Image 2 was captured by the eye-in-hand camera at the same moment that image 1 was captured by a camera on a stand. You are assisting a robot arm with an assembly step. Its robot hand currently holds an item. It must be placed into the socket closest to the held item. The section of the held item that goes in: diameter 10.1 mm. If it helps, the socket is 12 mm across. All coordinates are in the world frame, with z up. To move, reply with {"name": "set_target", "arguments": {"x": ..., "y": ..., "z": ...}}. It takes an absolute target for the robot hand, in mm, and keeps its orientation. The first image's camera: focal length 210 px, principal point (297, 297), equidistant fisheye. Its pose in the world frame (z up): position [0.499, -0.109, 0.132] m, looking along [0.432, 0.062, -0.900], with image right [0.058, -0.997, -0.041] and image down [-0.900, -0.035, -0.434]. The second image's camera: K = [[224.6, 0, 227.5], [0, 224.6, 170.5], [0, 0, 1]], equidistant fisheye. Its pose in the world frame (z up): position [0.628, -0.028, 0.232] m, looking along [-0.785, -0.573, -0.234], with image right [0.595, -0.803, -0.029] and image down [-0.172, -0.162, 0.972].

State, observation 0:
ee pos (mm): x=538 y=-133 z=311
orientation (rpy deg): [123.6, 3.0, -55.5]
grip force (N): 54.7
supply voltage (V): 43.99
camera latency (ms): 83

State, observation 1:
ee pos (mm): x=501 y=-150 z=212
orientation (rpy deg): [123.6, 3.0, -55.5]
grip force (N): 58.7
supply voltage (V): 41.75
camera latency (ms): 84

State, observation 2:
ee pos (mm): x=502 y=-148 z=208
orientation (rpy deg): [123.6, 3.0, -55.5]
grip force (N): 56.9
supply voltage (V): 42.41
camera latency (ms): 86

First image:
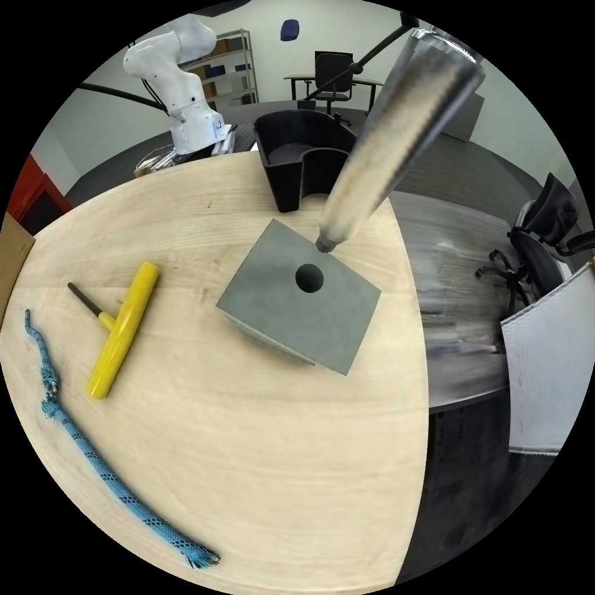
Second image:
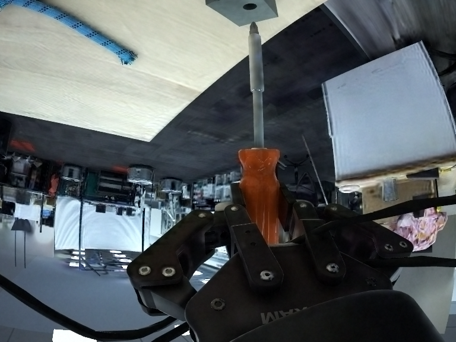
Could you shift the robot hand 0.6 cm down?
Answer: {"name": "set_target", "arguments": {"x": 502, "y": -148, "z": 202}}

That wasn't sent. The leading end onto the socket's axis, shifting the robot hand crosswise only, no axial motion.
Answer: {"name": "set_target", "arguments": {"x": 498, "y": -151, "z": 206}}
